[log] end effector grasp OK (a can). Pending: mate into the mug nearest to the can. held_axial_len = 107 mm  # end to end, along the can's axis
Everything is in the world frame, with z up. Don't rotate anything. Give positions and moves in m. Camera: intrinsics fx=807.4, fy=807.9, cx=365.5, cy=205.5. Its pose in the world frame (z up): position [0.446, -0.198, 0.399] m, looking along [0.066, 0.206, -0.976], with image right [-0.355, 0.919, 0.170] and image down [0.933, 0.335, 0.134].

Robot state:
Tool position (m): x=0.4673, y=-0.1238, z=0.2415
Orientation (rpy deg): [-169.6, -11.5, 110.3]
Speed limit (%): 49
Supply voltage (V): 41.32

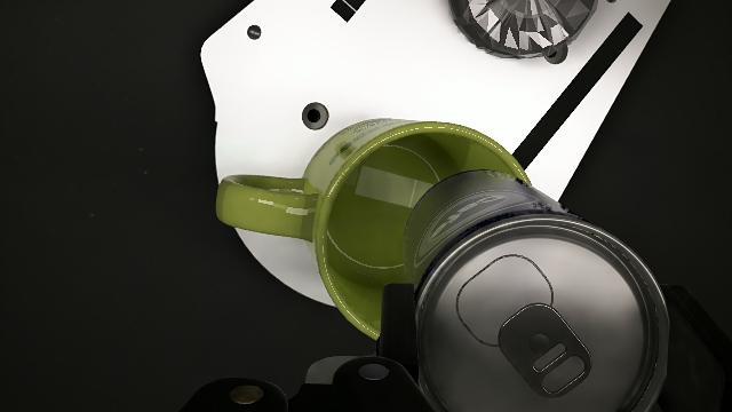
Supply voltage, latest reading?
41.32 V
